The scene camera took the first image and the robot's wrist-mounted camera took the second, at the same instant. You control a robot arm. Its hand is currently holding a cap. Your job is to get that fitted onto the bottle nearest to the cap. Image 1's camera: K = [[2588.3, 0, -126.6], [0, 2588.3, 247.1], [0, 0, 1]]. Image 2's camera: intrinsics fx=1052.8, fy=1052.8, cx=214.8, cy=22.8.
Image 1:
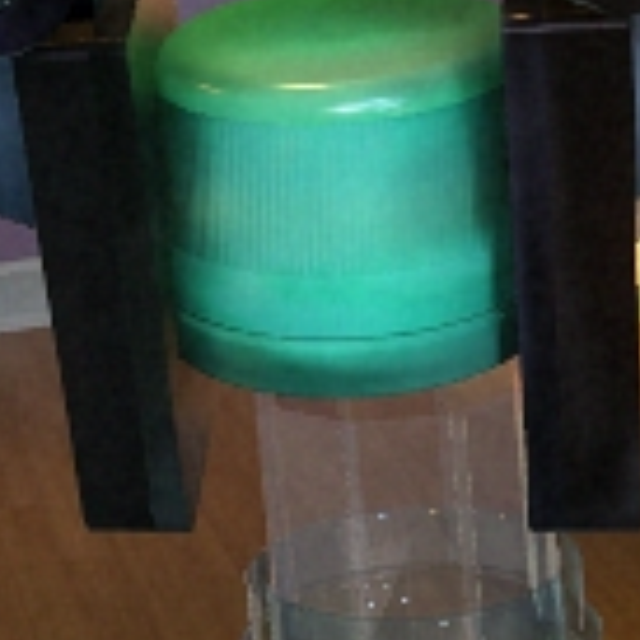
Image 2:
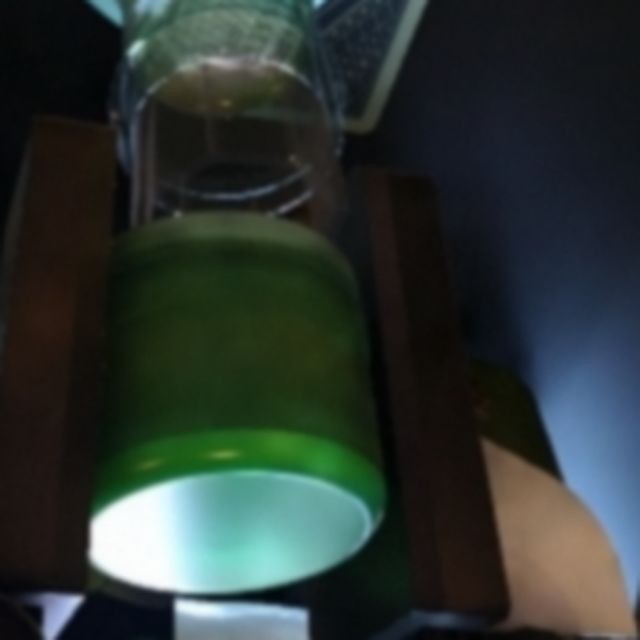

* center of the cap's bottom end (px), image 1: x=353, y=319
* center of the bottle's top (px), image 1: x=395, y=382
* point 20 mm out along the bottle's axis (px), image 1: x=369, y=99
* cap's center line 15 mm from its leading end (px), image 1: x=340, y=111
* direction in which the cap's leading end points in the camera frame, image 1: [0.12, 0.92, 0.36]
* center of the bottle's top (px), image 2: x=239, y=233
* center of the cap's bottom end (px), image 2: x=212, y=298
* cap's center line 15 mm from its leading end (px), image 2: x=222, y=463
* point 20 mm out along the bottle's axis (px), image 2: x=257, y=420
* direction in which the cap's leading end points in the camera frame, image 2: [-0.05, -0.66, 0.74]
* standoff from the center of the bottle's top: 5.5 mm
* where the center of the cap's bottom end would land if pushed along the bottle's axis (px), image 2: x=209, y=253
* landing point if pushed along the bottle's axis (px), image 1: x=361, y=397
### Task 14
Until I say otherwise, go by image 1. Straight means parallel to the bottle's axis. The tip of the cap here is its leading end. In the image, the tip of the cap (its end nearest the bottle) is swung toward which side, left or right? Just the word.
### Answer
left
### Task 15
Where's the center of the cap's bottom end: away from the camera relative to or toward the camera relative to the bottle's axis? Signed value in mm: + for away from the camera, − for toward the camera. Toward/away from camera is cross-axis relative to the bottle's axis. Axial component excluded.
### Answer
-2.8
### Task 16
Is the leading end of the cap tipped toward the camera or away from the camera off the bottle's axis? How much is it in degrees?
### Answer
away, 8°
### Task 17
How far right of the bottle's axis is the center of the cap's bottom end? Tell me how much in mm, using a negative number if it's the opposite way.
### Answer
-2.4
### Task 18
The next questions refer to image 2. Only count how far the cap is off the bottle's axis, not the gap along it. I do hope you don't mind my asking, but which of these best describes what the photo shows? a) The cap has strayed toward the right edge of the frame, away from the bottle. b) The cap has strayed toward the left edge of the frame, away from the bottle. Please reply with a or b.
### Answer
b
